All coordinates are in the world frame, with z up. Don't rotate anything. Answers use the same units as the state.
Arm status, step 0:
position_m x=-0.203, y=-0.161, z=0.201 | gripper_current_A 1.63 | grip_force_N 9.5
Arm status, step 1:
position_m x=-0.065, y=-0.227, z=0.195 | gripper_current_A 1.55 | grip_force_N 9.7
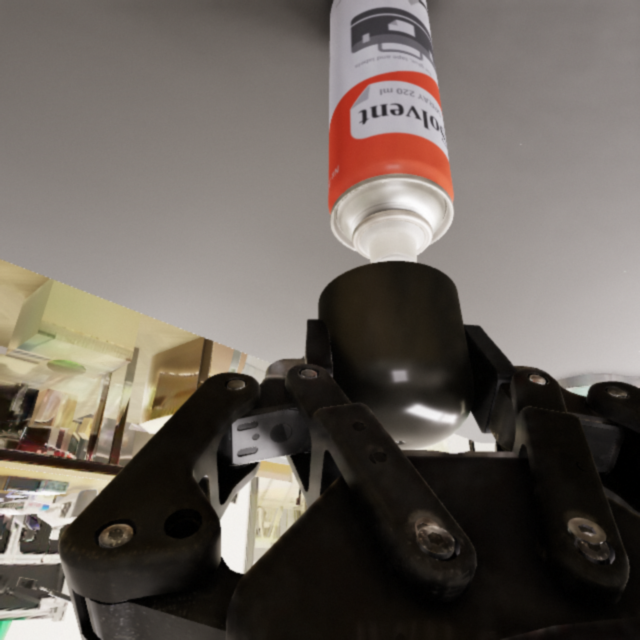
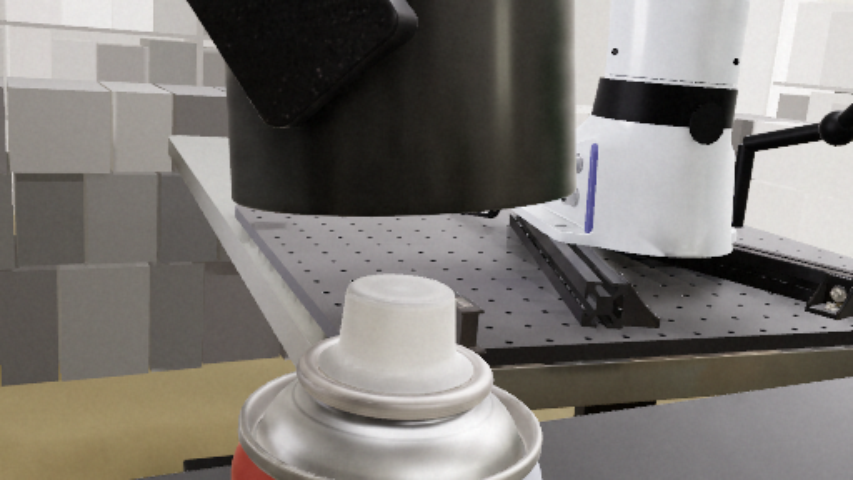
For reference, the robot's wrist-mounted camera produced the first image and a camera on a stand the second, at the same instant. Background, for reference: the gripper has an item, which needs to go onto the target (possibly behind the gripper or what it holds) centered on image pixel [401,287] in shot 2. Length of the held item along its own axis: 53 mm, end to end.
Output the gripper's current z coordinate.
0.195 m

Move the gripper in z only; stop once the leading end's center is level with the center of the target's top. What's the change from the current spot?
x=0.000, y=0.000, z=-0.016

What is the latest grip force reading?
9.7 N

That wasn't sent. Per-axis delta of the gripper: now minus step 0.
x=0.138, y=-0.066, z=-0.006
